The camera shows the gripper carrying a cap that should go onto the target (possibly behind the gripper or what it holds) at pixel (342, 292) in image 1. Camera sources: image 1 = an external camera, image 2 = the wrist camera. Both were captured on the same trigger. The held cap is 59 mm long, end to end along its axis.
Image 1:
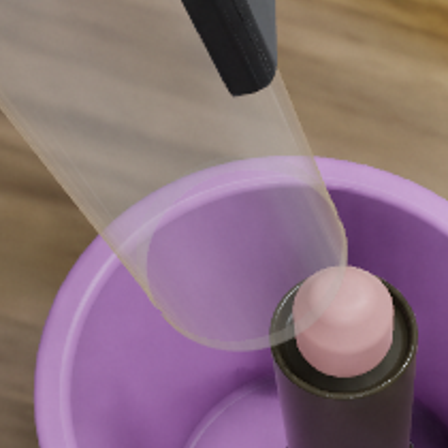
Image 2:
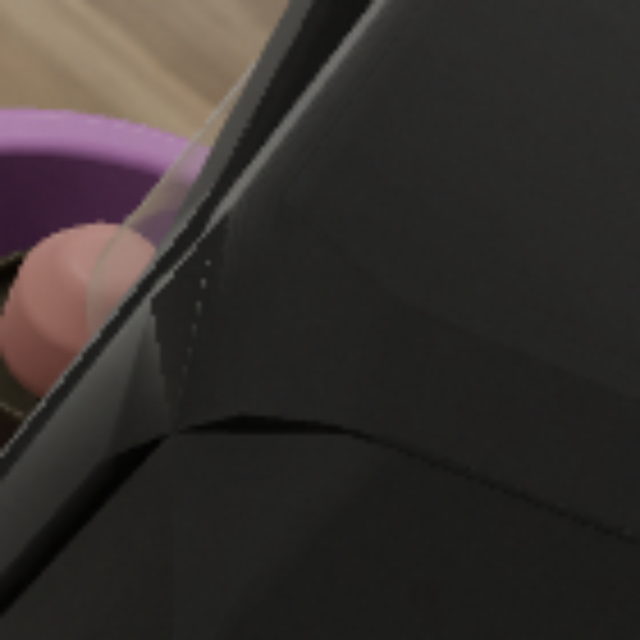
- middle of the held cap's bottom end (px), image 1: (247, 259)
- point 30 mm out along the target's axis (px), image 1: (330, 126)
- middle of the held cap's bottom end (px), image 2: (236, 338)
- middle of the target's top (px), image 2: (114, 257)
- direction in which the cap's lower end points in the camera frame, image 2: [-0.51, 0.54, 0.67]
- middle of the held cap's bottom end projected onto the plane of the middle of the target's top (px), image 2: (228, 353)
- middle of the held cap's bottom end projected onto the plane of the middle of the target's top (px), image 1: (248, 267)

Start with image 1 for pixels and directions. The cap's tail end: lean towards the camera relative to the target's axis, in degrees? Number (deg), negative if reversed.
1.5

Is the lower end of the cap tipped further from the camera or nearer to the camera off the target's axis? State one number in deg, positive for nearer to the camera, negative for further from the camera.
-1.5

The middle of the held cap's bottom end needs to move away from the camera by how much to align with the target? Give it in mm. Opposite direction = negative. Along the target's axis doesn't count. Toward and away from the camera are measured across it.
-3.4

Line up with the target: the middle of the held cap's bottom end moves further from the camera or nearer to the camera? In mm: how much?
3.4 mm nearer

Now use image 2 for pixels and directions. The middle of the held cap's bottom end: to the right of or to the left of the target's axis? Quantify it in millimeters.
9.2 mm right

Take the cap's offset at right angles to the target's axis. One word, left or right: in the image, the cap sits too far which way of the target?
right
